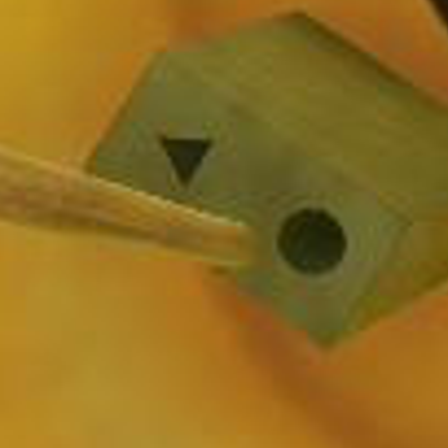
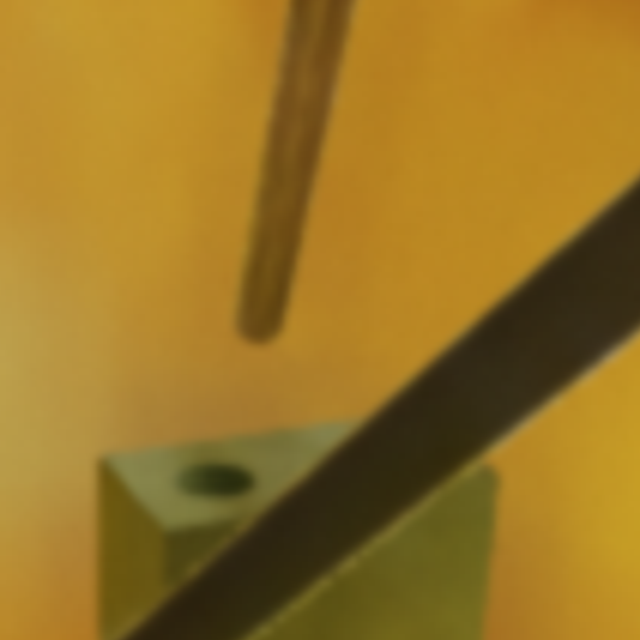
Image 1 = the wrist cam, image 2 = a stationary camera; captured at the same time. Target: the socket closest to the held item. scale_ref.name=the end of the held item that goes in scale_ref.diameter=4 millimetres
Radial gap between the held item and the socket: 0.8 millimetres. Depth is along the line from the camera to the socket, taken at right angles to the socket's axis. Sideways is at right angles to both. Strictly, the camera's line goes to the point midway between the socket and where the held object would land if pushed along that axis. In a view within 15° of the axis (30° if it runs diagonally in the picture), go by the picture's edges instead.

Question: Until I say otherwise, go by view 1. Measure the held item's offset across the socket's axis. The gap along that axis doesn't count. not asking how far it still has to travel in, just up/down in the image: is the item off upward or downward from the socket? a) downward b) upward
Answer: b
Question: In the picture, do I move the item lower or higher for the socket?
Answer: Move it lower in the picture.
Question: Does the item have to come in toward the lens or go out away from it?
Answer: in
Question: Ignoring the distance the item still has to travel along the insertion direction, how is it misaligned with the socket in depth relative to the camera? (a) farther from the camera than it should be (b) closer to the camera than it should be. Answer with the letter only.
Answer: a
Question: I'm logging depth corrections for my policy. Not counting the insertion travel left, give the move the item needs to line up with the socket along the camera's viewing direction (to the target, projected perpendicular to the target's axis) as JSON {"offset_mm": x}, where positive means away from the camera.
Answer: {"offset_mm": -2}
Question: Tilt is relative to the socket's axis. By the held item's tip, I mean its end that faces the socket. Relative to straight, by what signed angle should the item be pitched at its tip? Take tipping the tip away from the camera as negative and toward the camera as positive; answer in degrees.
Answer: +9.3°
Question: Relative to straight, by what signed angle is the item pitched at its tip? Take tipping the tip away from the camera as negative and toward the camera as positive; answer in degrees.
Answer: -9.3°
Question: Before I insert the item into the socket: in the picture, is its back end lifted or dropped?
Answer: Lifted
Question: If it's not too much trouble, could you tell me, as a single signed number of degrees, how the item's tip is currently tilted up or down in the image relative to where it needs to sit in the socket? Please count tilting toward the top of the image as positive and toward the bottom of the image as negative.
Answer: -9.0°
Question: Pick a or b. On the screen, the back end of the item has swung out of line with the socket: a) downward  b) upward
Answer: b
